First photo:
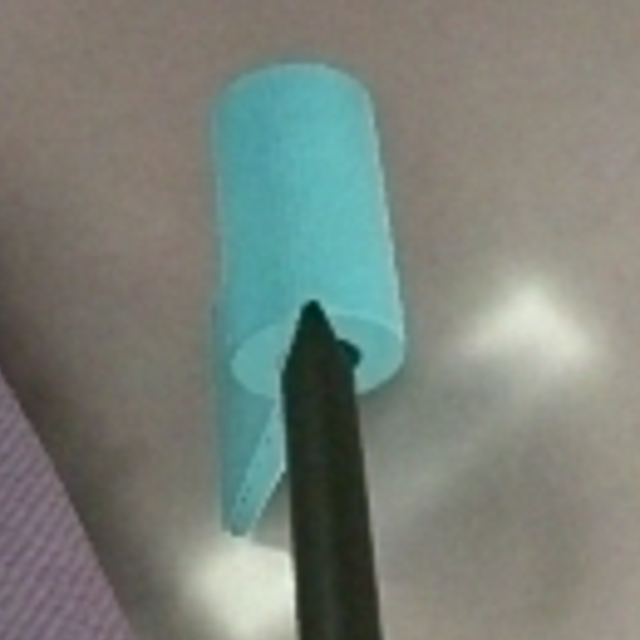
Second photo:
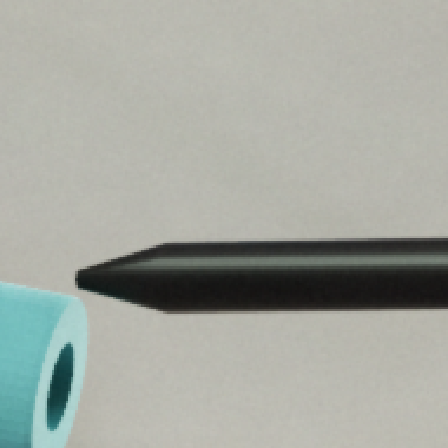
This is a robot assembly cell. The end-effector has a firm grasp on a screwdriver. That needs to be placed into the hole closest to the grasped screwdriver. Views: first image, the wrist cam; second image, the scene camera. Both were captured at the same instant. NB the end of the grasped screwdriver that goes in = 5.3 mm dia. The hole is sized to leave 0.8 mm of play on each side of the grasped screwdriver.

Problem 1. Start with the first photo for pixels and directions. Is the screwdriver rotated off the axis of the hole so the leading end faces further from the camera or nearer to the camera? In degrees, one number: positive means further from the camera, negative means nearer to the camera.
12
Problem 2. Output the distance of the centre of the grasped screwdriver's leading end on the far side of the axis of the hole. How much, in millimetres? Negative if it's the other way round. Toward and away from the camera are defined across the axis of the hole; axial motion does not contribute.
-8.5
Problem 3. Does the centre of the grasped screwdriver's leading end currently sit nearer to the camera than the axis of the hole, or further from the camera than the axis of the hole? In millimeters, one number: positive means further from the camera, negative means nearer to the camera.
-8.5
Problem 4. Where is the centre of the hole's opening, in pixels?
(318, 360)
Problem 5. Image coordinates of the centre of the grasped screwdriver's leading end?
(311, 307)
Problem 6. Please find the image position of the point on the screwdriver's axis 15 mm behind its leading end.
(326, 468)
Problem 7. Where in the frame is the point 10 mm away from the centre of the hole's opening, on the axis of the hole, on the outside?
(330, 476)
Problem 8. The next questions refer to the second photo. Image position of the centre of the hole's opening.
(60, 387)
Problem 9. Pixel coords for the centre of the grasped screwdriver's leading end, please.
(78, 279)
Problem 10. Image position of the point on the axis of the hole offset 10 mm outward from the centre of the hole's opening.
(187, 413)
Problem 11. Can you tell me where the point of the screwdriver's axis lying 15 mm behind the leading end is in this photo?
(272, 276)
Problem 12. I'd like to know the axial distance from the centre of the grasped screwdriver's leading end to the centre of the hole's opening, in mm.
0.3 mm
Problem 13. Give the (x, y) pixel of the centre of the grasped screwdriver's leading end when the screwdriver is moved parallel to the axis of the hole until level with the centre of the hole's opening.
(74, 278)
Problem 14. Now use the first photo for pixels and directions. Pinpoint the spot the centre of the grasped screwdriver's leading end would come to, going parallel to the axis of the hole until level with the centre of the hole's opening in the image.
(311, 303)
